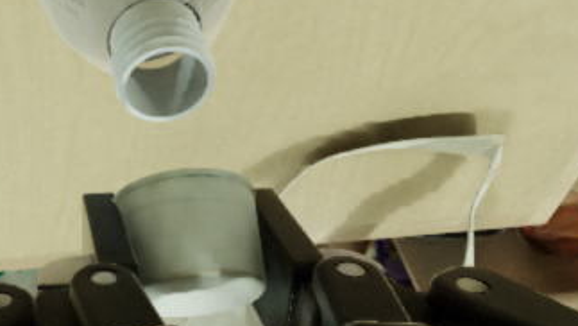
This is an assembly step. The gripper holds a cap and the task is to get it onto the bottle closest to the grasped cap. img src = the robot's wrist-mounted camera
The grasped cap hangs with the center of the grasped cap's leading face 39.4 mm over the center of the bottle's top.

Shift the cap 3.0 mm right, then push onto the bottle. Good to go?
Not yet. Swing the cap's rear end 6° right and 16° toward the camera, pivoting on its leading end. Then make that move, and guide it straight on.
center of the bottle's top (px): (166, 85)
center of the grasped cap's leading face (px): (181, 199)
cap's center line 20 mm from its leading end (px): (191, 283)
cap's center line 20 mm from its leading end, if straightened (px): (198, 270)
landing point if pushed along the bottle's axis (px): (155, 88)
